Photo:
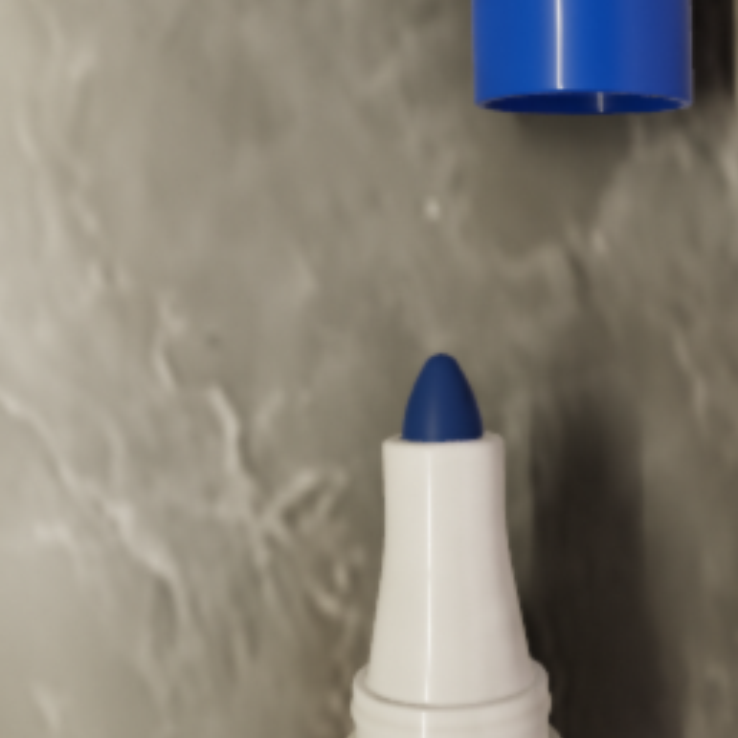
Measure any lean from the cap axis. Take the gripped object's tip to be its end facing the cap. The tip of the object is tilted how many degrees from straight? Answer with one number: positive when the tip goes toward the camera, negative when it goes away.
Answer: -4°
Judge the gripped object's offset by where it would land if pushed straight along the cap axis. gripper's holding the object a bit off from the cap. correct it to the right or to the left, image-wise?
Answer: to the right
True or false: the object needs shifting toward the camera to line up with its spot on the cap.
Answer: False
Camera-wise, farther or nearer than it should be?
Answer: Nearer
